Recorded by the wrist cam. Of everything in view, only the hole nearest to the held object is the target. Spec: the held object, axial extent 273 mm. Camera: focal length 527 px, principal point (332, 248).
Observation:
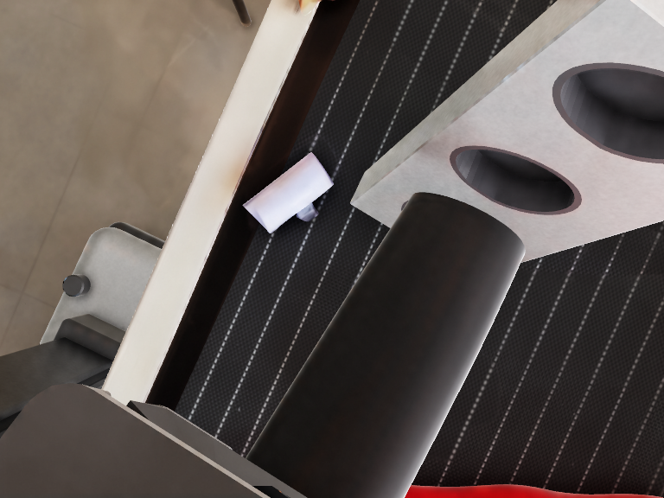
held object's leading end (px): (467, 224)
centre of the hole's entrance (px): (512, 181)
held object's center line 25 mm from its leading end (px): (435, 281)
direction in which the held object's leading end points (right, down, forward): [0.52, -0.79, 0.33]
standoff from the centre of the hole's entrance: 26 mm
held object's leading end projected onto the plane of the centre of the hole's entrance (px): (488, 168)
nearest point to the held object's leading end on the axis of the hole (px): (492, 237)
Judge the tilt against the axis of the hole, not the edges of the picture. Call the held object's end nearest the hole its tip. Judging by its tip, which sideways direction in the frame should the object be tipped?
Left
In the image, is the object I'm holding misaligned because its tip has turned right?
Yes
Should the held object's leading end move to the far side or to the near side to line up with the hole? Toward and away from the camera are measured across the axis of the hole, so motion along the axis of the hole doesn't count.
far side
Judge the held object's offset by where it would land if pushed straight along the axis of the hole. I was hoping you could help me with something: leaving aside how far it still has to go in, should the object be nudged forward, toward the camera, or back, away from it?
back
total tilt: 7°
